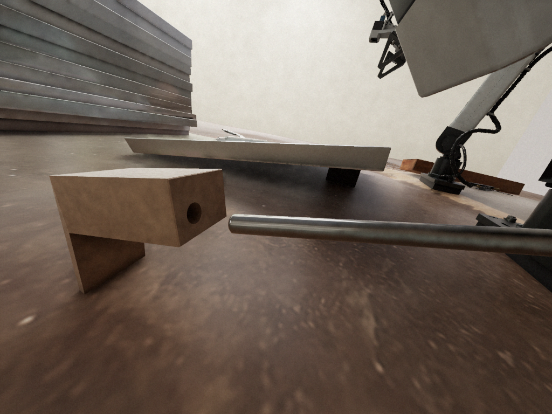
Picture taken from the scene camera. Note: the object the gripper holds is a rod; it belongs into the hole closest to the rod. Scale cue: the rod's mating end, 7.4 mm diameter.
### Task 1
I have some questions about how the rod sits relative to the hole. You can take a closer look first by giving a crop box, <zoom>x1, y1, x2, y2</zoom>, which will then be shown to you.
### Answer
<zoom>130, 130, 320, 320</zoom>
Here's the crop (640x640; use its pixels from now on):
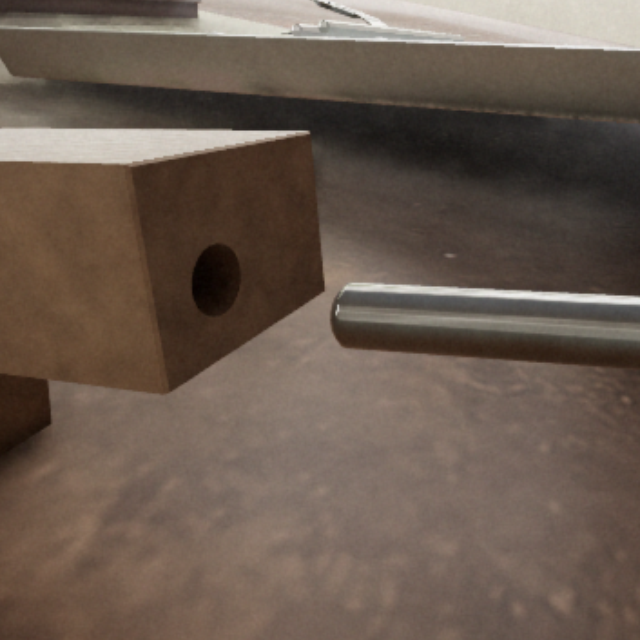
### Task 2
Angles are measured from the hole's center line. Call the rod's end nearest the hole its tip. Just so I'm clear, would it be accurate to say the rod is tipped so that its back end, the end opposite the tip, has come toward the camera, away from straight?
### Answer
No
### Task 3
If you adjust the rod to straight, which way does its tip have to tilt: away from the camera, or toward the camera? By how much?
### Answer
Away from the camera, 2 degrees
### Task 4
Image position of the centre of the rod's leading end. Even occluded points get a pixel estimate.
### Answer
[341, 314]
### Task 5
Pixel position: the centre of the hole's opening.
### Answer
[217, 280]
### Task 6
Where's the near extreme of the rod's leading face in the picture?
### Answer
[326, 314]
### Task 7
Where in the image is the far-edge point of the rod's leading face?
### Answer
[354, 315]
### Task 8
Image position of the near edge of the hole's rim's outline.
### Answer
[191, 277]
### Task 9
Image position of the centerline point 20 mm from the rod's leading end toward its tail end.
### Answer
[516, 325]
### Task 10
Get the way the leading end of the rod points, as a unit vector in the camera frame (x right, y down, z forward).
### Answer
[-0.98, -0.04, 0.21]
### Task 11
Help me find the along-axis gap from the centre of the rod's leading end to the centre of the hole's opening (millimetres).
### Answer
16
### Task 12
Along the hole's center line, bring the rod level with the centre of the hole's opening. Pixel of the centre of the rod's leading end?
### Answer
[215, 303]
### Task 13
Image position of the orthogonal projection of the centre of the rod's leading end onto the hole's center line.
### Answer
[343, 289]
